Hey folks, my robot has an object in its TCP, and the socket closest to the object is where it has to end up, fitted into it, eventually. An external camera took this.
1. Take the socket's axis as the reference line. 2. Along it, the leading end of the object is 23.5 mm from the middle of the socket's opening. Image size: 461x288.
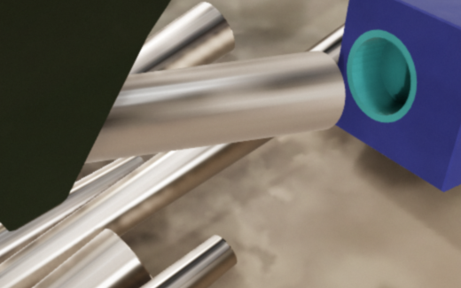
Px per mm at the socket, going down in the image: 3.5
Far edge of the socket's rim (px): (353, 83)
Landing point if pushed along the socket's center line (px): (378, 75)
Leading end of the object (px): (319, 90)
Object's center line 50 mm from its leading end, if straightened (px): (153, 133)
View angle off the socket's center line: 43°
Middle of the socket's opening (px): (380, 77)

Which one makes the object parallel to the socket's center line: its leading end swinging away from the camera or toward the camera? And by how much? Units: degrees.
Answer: Away, 1°

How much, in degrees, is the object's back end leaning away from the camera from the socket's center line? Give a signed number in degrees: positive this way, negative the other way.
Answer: 1
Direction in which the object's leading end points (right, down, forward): [0.74, -0.20, 0.64]
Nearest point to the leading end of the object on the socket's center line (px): (321, 92)
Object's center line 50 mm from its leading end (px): (146, 114)
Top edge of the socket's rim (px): (370, 38)

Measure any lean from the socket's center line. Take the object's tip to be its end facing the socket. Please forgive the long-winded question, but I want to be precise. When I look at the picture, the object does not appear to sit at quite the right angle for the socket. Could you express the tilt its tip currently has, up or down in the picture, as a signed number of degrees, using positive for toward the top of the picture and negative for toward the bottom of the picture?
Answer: -5°

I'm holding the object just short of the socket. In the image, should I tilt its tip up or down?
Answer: Up
